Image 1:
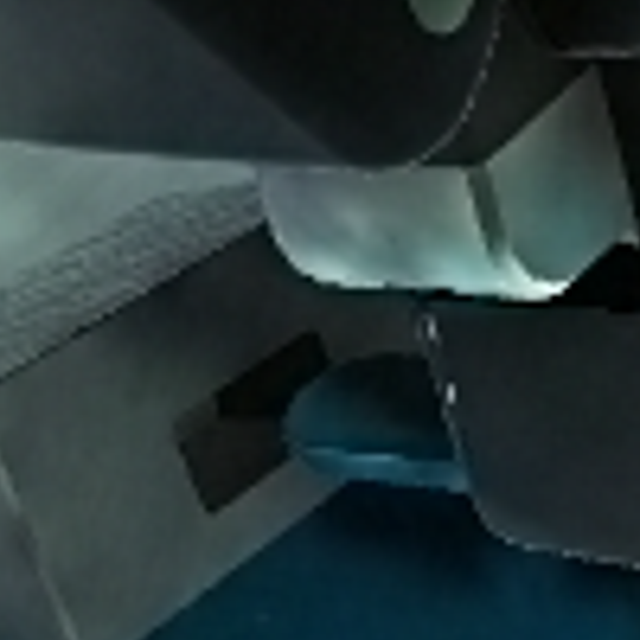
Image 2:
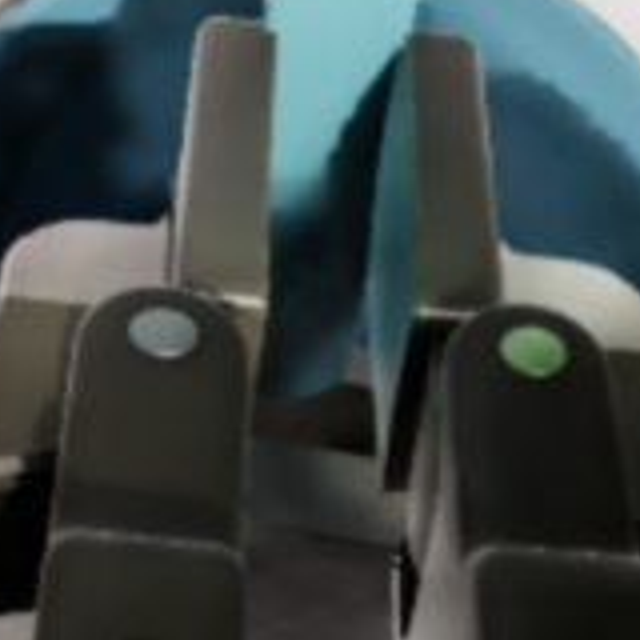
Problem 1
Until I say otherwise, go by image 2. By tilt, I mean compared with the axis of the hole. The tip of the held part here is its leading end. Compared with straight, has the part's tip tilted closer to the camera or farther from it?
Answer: Closer to the camera.

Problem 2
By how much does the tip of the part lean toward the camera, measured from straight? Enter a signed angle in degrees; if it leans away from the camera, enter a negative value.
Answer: 6°

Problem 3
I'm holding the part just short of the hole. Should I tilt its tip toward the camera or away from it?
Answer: Away from the camera.

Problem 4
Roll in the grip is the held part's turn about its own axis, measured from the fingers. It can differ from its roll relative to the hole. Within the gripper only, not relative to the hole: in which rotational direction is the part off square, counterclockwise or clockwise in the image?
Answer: Counterclockwise

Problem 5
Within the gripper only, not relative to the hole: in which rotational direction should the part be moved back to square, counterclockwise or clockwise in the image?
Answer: Clockwise

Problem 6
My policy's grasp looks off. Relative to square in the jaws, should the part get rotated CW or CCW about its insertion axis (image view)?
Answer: CW

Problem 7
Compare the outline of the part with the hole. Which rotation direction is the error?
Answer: Counterclockwise

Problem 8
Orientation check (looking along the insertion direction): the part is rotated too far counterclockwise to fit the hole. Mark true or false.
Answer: True

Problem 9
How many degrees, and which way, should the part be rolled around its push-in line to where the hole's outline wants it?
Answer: 11° clockwise.

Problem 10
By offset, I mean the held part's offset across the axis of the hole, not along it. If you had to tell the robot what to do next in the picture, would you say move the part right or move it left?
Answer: I'd say move it right.

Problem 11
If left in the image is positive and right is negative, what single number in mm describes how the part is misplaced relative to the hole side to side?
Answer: +2 mm

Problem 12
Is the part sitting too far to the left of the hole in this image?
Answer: Yes
